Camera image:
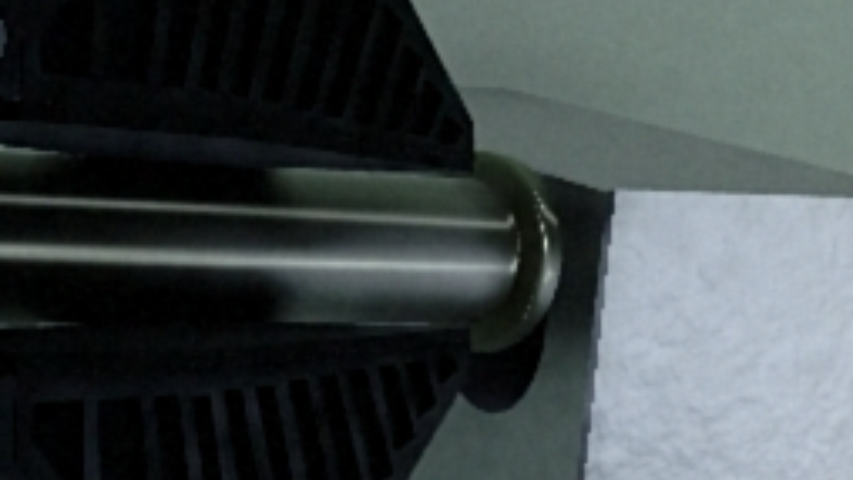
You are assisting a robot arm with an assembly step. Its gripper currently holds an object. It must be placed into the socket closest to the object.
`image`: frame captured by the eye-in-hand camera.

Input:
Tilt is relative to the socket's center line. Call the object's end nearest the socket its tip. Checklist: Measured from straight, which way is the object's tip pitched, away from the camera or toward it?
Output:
The tip is pitched 11° away from the camera.
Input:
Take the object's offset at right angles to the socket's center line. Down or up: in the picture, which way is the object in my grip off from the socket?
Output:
up
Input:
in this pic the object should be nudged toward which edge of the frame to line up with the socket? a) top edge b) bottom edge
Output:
b
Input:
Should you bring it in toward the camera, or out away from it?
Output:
Out away from it
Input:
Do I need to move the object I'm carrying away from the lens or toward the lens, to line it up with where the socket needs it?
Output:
I need to move it away from the lens.
